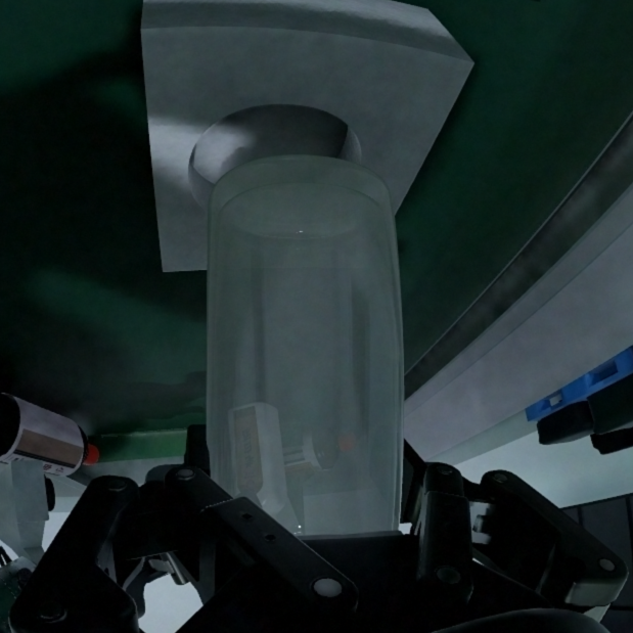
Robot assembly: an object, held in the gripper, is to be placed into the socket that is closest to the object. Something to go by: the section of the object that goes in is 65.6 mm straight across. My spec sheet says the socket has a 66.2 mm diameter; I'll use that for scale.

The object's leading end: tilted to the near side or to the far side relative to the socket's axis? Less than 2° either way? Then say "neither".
near side
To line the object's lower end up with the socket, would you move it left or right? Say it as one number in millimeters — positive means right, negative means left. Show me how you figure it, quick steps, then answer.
Leading end at (298, 195), socket at (275, 172)
Gap along the axis ≈ 14.4 mm
Pushed straight in, it lands at (292, 169)
Its miss has a component of 16.8 px right
Scale that way ≈ 2.61 px/mm
Offset = 16.8 / 2.61 = 6.4 mm
So: -6.4
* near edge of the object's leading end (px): (285, 151)
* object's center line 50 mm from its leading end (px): (303, 329)
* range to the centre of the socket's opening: 18.3 cm
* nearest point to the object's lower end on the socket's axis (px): (281, 199)
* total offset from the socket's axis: 6.4 mm
